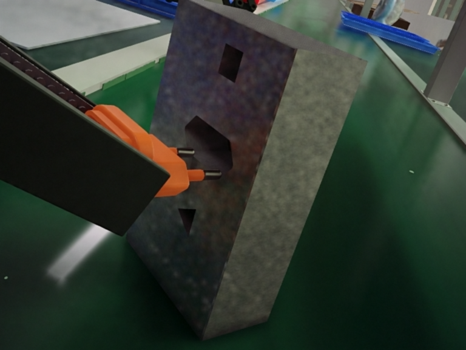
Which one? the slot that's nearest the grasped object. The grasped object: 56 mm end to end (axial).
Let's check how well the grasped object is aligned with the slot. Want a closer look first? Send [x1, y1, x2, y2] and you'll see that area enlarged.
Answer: [80, 70, 260, 250]
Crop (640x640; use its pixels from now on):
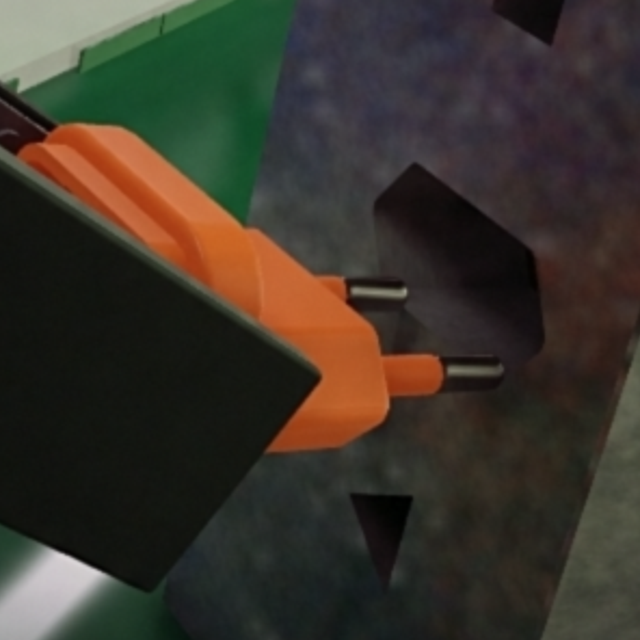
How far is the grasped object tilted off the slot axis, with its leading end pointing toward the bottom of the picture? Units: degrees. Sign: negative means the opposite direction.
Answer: 0
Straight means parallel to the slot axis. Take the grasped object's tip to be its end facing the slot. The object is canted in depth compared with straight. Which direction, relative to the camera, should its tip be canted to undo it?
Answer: Toward the camera
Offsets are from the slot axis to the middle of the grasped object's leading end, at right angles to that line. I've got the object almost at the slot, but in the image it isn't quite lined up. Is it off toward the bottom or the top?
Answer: bottom
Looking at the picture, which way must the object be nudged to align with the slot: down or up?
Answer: Up
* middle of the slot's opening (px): (453, 270)
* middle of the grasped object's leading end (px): (447, 331)
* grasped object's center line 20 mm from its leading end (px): (294, 335)
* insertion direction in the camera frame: [0.78, -0.04, 0.62]
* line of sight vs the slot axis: 54 deg
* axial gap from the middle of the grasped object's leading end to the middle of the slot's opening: 1 mm
